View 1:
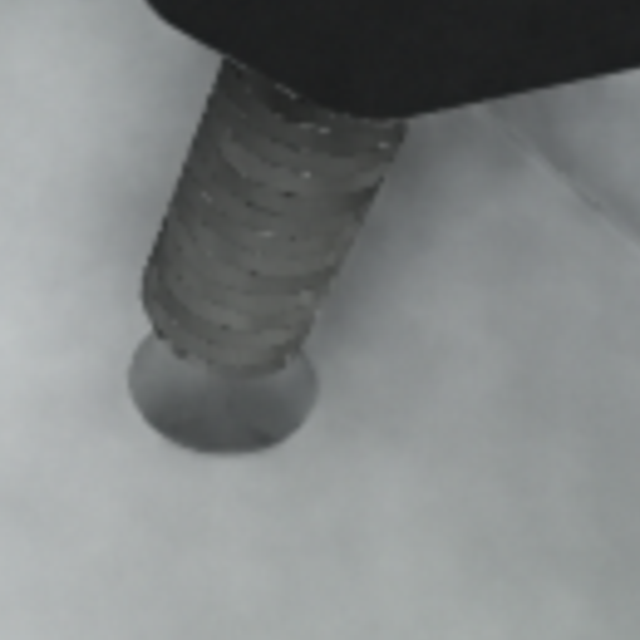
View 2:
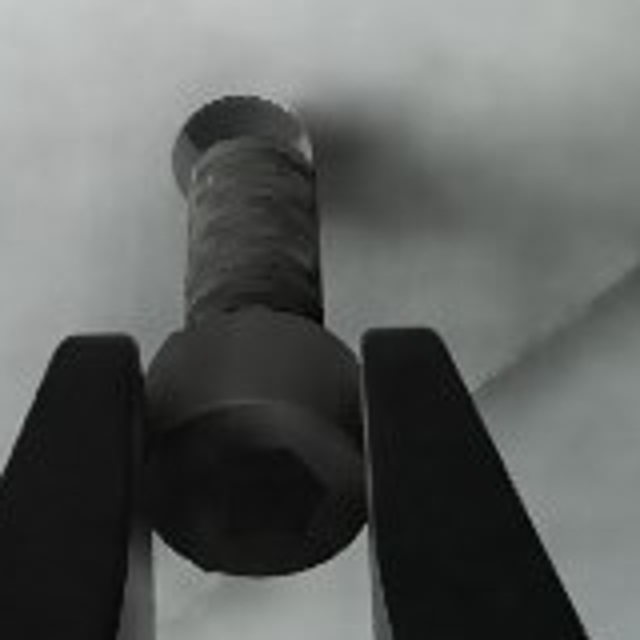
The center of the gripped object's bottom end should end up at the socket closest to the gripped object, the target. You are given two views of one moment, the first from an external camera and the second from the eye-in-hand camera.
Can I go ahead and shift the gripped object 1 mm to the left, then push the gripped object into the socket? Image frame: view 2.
No. Tilt the gripped object's rear end 12° toward the viewer, pivoting on its leading end. Then make that move, and slide it straight in.
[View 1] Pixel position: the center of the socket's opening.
(222, 377)
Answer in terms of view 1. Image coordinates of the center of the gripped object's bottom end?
(221, 311)
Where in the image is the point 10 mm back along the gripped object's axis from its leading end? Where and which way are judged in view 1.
(282, 169)
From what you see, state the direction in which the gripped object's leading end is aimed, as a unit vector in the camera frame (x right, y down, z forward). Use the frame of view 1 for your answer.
[-0.12, 0.60, 0.79]
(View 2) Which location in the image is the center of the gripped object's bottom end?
(252, 181)
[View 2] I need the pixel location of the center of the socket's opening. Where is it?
(242, 160)
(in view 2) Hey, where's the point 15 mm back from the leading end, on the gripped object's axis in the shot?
(254, 333)
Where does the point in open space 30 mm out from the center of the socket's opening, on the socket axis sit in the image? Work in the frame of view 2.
(237, 381)
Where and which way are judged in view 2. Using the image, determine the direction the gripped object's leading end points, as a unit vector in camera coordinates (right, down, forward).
[0.06, -0.49, 0.87]
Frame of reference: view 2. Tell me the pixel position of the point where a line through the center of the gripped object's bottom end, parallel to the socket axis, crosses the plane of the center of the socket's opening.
(252, 156)
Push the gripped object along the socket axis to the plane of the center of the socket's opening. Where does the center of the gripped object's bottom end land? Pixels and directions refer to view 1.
(217, 366)
